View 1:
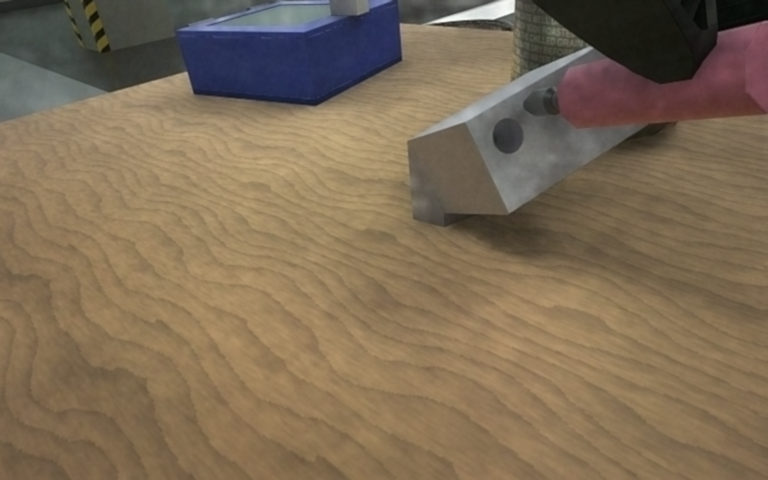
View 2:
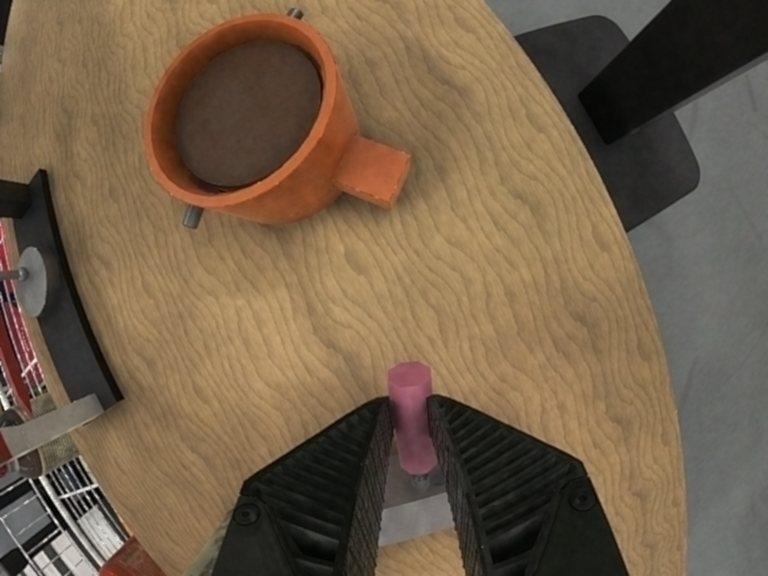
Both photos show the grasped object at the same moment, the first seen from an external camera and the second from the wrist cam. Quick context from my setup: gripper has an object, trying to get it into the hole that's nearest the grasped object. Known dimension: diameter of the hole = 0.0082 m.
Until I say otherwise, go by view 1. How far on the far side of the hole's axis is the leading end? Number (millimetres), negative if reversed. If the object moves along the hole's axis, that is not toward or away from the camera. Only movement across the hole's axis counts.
+6.3
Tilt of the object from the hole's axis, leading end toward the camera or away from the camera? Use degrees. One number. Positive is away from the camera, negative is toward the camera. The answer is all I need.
-1
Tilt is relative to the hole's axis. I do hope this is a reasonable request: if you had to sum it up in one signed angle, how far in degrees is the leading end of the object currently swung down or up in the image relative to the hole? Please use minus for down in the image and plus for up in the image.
+5°
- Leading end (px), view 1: [528, 104]
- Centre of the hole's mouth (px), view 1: [508, 136]
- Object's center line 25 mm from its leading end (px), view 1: [607, 92]
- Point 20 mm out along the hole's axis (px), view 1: [562, 123]
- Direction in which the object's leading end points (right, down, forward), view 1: [-0.35, -0.14, 0.93]
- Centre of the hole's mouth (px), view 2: [437, 477]
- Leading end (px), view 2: [421, 489]
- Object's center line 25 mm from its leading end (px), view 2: [417, 447]
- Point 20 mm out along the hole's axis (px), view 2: [436, 447]
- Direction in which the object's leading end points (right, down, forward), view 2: [0.13, 0.91, 0.38]
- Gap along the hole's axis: 1.1 mm
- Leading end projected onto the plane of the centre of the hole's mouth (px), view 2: [421, 491]
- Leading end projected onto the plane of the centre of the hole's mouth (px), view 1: [525, 105]
